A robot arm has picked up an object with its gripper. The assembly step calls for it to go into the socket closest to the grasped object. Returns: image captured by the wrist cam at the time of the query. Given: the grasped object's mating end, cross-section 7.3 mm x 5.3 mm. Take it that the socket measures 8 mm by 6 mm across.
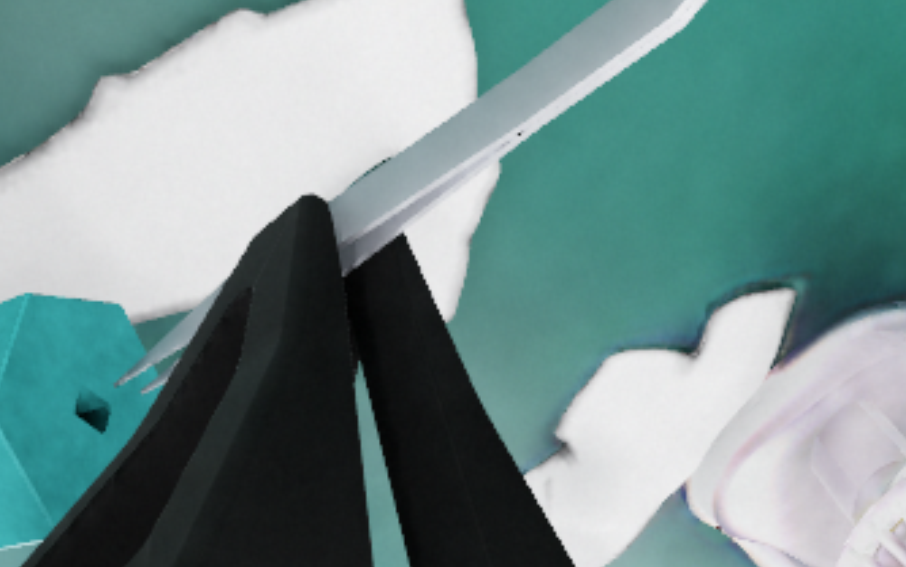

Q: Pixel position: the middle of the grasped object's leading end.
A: (128, 389)
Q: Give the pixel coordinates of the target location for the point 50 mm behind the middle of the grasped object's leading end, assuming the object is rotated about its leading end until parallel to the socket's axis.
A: (376, 318)
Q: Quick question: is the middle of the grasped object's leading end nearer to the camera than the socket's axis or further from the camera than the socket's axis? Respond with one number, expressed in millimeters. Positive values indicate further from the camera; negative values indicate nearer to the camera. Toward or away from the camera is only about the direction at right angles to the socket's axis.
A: 7
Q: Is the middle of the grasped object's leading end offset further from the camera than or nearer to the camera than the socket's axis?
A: Further
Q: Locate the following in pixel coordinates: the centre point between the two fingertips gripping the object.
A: (325, 226)
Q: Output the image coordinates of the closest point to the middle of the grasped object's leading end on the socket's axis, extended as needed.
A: (105, 406)
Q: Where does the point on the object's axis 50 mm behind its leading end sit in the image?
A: (288, 273)
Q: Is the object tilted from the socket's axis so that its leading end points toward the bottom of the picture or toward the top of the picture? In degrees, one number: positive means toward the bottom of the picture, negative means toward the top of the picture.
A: 10.7
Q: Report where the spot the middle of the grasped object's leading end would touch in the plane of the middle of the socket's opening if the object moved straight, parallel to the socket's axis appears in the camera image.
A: (116, 392)
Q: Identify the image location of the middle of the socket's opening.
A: (93, 409)
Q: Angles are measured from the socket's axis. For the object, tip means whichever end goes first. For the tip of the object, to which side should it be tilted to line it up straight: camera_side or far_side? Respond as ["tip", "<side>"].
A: ["tip", "camera_side"]
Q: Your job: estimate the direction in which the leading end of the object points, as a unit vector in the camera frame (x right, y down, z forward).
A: [-0.53, 0.41, 0.74]
